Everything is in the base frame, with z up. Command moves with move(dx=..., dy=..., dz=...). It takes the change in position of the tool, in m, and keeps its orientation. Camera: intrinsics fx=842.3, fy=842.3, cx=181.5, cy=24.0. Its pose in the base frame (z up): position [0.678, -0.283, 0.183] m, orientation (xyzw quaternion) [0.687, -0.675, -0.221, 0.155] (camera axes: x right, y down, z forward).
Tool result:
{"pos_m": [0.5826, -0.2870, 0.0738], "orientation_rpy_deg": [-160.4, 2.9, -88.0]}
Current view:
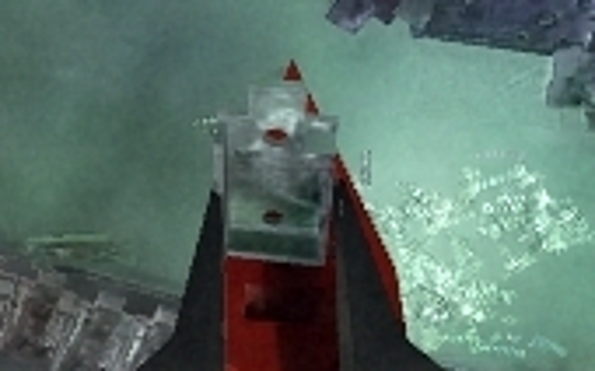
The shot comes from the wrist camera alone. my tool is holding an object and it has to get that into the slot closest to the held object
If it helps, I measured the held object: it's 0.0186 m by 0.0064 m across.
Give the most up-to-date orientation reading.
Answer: [-160.4, 2.9, -88.0]

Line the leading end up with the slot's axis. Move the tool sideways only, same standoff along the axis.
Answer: move(dx=0.0001, dy=-0.0053, dz=0.0053)
